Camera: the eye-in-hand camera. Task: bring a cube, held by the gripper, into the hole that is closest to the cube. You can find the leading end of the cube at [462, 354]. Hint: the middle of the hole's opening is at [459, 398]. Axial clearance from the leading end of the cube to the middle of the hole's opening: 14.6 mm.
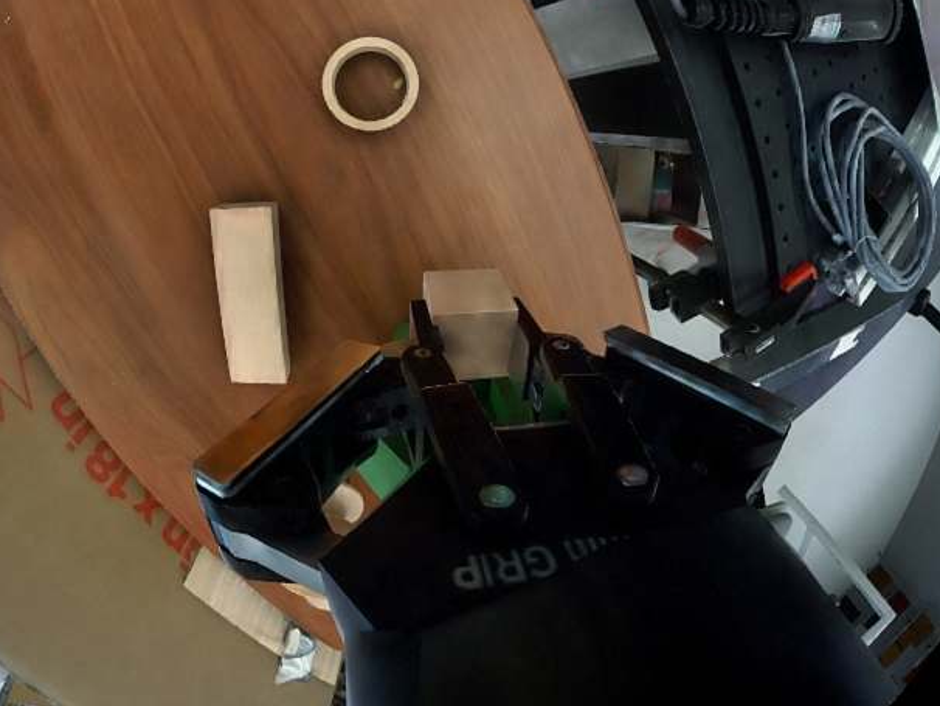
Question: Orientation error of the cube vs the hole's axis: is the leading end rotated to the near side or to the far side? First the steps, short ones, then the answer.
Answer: If it were straight, the cube would be seen about 62° from end-on
It's seen about 52° from end-on
Its back end leans 62 - 52 = 10° to the near side, so its leading end points to the far side
Answer: Far side
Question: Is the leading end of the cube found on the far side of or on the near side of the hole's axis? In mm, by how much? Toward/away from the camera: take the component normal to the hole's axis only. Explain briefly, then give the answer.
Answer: Leading end at [462, 354], hole at [459, 398]
Gap along the axis ≈ 14.6 mm
Pushed straight in, it lands at [460, 387]
Its miss has a component of 11.2 px to the far side
Scale that way ≈ 1.41 px/mm
Offset = 11.2 / 1.41 = 7.9 mm
Answer: 7.9 mm to the far side
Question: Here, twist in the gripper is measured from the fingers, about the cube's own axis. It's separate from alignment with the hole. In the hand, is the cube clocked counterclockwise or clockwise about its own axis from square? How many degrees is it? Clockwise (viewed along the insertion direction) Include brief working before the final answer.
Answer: Across its leading end, its midline runs from [425, 356] to [499, 352]
Square in the fingers, that would run from [425, 356] to [499, 352]
So it's rolled about 0°
Answer: 0°
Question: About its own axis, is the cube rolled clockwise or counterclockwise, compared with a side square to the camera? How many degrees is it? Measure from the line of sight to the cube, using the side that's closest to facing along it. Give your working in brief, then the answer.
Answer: Across its leading end, its midline runs from [425, 356] to [499, 352]
Square to the camera, that would run from [425, 351] to [500, 357]
So it's rolled about 13° counterclockwise
Answer: 13° counterclockwise
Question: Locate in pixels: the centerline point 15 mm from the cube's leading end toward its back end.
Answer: [465, 321]
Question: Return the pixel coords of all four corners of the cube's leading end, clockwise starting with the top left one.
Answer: [421, 333], [490, 330], [508, 377], [429, 382]
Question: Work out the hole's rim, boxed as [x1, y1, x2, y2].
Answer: [412, 374, 512, 427]
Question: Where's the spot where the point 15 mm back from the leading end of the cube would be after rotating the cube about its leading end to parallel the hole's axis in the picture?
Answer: [465, 318]
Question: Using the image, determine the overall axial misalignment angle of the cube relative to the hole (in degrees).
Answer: 10
